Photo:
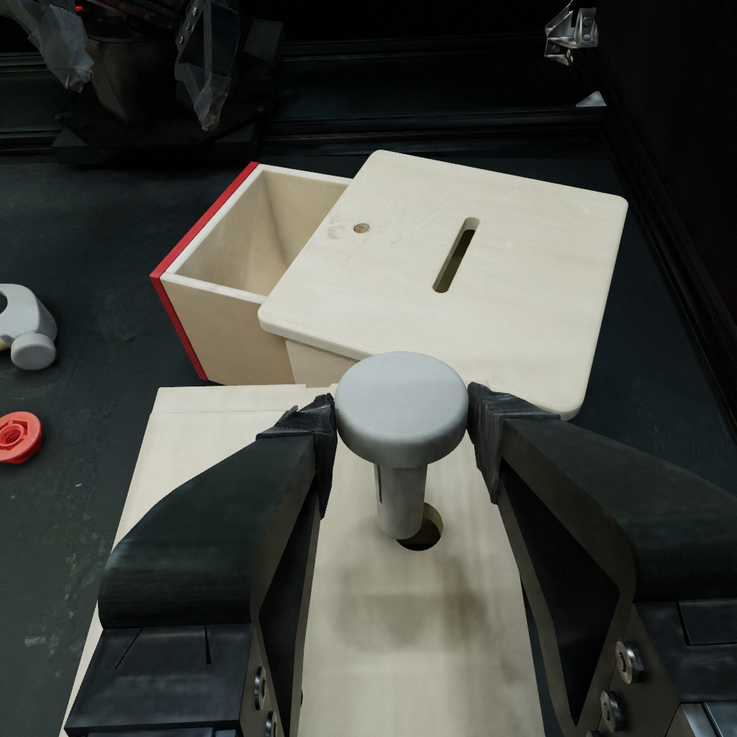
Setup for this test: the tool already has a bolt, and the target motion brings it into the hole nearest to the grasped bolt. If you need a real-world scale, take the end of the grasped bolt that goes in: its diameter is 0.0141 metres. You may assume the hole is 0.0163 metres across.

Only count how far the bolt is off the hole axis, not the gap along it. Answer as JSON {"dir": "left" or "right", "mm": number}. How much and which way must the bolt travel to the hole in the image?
{"dir": "right", "mm": 5}
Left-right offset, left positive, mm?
5 mm
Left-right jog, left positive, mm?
-5 mm
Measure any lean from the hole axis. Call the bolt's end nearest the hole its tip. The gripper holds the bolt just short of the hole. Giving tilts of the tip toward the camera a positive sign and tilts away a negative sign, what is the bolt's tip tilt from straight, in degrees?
+12.0°
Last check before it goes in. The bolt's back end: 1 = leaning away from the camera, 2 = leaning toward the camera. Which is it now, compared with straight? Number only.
1
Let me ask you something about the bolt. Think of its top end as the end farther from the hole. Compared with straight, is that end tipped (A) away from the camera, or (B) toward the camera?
A
